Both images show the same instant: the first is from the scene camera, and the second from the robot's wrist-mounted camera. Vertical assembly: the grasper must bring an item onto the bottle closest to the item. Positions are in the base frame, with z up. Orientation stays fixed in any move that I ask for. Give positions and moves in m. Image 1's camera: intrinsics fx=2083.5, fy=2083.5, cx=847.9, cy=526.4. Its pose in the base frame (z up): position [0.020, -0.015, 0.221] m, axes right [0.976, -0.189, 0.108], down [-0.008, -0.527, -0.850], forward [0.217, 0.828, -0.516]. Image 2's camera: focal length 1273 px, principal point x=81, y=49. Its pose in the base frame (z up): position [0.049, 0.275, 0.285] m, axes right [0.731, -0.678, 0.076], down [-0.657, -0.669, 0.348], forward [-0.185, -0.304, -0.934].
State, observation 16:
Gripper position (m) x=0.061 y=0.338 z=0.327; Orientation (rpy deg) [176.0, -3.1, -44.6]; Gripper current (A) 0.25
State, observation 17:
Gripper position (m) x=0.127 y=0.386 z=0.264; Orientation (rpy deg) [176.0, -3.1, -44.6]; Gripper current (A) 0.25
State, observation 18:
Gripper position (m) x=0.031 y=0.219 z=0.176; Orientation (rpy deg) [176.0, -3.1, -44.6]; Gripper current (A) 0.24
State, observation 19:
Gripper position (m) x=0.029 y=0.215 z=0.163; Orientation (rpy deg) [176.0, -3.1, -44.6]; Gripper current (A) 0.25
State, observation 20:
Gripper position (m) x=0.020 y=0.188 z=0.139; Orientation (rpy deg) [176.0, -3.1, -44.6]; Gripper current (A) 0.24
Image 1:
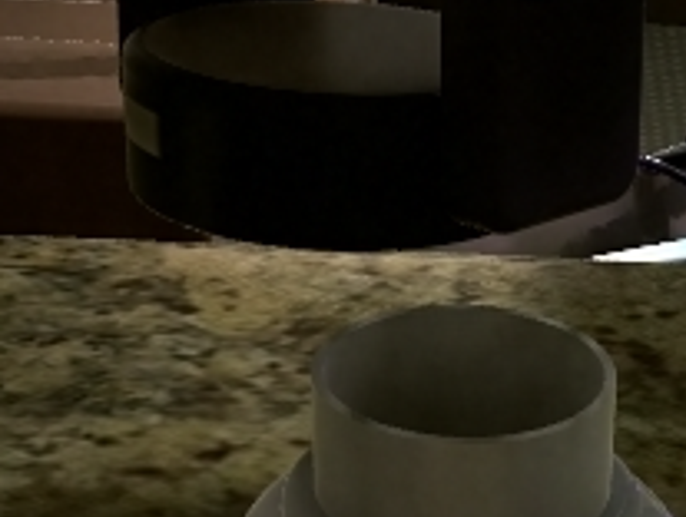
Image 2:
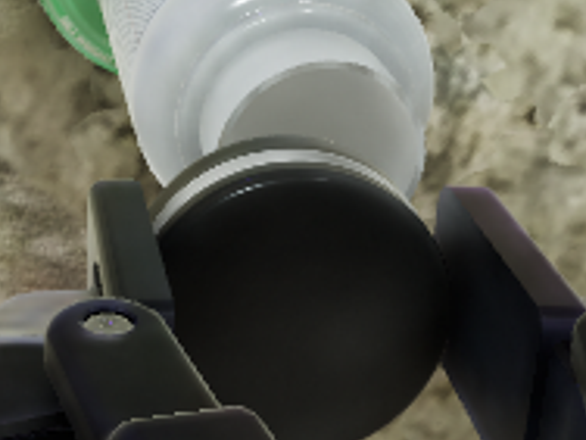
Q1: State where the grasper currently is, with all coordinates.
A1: x=0.020 y=0.188 z=0.139
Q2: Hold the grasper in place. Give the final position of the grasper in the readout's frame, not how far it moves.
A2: x=0.020 y=0.188 z=0.139
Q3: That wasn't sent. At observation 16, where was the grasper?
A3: x=0.061 y=0.338 z=0.327
